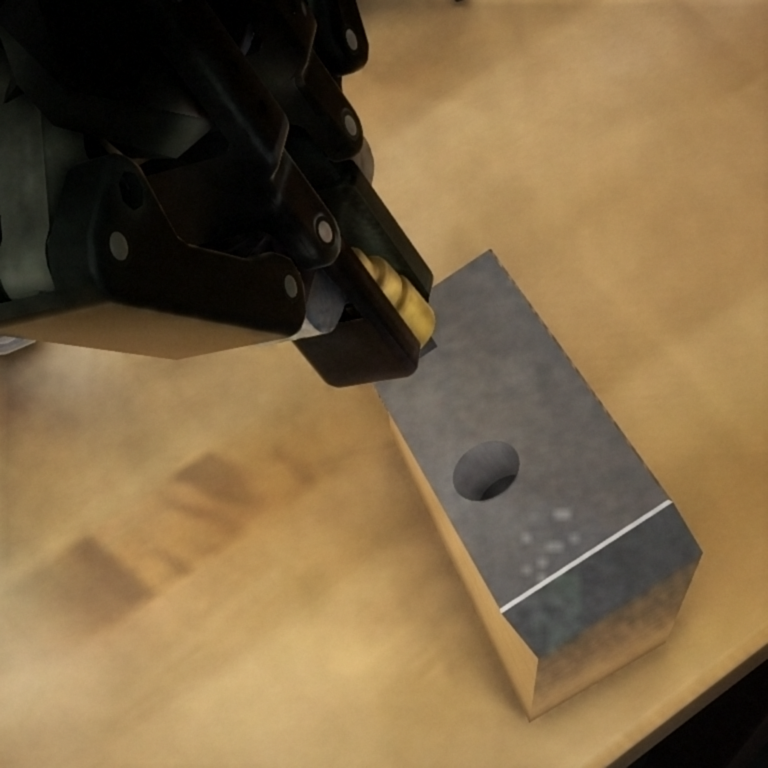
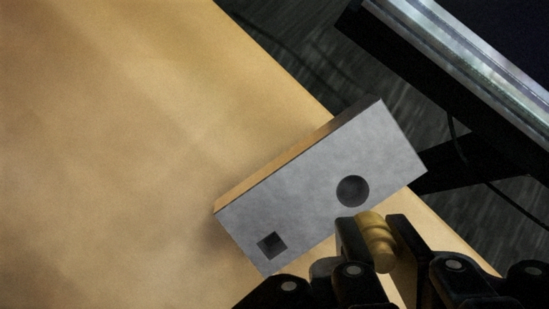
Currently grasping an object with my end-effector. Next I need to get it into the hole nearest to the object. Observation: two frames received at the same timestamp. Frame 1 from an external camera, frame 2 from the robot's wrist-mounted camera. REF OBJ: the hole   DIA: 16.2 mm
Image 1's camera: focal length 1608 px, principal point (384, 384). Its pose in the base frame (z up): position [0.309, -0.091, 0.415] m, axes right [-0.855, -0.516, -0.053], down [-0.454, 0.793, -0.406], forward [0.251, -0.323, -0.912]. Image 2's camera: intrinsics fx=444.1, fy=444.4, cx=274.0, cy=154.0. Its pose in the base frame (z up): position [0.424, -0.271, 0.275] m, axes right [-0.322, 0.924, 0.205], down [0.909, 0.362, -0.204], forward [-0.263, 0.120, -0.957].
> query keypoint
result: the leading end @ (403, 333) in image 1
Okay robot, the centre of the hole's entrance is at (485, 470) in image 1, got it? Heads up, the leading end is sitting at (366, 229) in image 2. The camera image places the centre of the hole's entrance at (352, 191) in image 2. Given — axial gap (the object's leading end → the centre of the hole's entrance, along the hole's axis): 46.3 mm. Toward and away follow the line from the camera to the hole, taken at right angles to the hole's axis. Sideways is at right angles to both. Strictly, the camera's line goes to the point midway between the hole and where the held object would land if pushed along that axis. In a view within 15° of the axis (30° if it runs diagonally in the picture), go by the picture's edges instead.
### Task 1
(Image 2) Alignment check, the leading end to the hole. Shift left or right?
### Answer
right
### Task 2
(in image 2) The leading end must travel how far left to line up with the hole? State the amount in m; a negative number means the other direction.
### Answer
-0.005
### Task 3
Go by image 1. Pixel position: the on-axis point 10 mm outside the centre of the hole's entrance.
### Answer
(468, 446)
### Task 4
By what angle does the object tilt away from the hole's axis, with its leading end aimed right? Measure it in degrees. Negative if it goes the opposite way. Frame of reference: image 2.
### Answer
-0.3
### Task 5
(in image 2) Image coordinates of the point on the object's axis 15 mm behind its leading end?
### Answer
(376, 248)
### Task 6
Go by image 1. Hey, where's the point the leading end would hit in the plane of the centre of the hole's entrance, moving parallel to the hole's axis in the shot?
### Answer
(489, 453)
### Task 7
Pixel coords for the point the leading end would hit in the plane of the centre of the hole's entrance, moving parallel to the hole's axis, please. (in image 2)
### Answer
(343, 191)
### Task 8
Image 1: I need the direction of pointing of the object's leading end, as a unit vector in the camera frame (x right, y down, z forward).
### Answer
[0.49, 0.55, 0.67]
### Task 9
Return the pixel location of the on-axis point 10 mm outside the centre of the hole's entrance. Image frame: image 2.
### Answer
(357, 198)
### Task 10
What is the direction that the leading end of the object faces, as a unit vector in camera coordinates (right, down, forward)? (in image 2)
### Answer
[-0.04, -0.29, 0.96]
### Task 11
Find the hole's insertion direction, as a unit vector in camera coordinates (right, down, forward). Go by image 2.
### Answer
[-0.04, -0.23, 0.97]
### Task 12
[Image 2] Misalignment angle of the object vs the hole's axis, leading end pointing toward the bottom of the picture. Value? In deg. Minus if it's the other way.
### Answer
-3.6
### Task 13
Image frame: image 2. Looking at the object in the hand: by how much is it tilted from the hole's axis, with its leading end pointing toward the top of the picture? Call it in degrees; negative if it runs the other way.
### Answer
+3.6
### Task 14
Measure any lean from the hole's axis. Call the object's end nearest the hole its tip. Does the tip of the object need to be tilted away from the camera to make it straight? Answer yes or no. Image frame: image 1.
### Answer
yes
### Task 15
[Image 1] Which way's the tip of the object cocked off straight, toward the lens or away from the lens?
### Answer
Toward
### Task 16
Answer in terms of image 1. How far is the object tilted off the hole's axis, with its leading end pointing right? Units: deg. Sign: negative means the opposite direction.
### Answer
+3.0
